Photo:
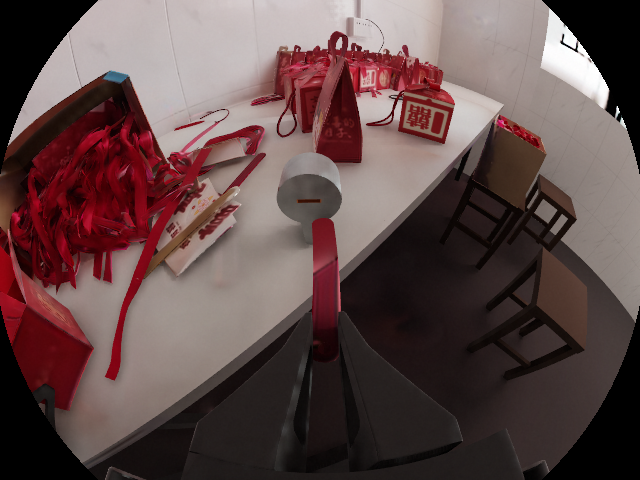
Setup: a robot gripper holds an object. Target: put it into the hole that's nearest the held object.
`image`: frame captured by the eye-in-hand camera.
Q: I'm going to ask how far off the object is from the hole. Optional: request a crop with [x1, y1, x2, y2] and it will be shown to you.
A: [270, 170, 390, 290]
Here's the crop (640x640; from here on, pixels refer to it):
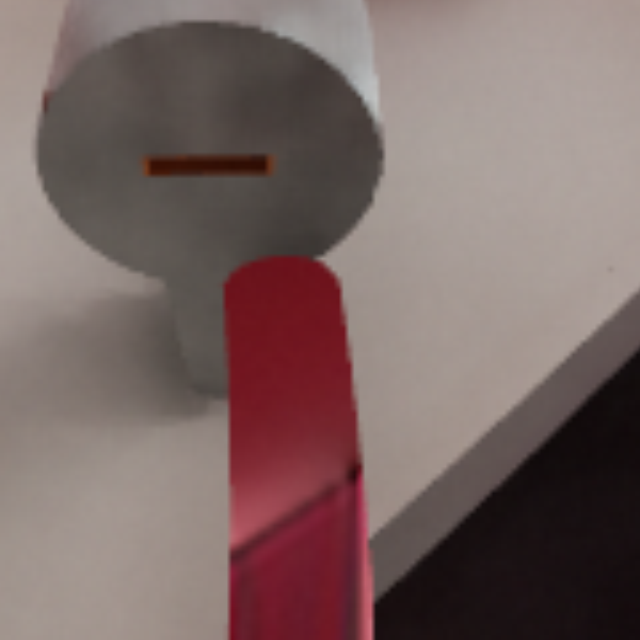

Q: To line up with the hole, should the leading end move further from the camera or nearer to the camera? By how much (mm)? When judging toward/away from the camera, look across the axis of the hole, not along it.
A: 0.6 mm nearer

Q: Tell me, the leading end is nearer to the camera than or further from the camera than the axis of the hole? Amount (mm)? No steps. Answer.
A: 0.6 mm further

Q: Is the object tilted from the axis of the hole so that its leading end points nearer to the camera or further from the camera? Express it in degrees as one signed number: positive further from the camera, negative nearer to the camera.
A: 0

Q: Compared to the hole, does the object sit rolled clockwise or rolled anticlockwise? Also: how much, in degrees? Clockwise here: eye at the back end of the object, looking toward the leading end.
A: 0 degrees

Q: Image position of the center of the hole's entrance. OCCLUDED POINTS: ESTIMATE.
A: (208,165)

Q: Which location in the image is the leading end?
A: (283,259)

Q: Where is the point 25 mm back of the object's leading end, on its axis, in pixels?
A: (285,408)

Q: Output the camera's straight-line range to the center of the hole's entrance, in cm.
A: 17.2 cm

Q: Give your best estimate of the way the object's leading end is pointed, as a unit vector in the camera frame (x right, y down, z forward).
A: [0.00, -0.77, 0.64]

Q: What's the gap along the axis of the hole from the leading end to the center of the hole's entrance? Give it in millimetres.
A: 18.4 mm

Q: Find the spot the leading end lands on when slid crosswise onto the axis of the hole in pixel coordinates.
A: (202,254)

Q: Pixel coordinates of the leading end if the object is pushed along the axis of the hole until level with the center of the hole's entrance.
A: (282,170)
